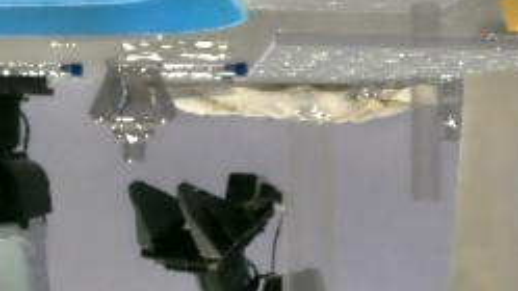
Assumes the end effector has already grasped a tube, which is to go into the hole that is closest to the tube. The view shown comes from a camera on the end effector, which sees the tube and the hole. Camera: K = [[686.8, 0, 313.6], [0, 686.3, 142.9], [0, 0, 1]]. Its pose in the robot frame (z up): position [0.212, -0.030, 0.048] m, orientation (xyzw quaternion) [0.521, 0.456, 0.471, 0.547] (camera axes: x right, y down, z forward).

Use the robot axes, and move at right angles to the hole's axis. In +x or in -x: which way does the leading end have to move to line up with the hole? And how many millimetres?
Unclear from this view: probably between 4.0 mm +x and 16.0 mm +x. A closer look or another angle would help.
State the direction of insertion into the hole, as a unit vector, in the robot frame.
[0.00, 0.00, -1.00]
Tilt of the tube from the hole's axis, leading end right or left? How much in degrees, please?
1° left
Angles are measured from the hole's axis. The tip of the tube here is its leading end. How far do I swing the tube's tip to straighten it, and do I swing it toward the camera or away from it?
13°, toward the camera
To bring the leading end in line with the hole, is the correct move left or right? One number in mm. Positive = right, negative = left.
0.1
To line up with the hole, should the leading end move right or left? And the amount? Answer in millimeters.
0.1 mm right
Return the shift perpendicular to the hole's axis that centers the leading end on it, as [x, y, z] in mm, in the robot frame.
[6.4, -0.8, 0.0]
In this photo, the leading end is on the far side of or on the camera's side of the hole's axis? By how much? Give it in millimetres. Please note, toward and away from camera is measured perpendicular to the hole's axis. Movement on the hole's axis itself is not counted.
Hard to tell from this view: somewhere between 20.0 mm to the camera's side and 2.0 mm to the far side. A closer look or another angle would help.
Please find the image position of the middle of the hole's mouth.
(311, 52)
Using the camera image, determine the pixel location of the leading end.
(310, 105)
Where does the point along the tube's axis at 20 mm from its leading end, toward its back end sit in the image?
(311, 197)
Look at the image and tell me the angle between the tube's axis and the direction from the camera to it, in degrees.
76
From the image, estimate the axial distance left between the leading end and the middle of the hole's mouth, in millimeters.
12.1
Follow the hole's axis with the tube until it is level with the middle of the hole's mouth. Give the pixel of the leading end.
(311, 49)
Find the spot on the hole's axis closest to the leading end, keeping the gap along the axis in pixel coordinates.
(311, 105)
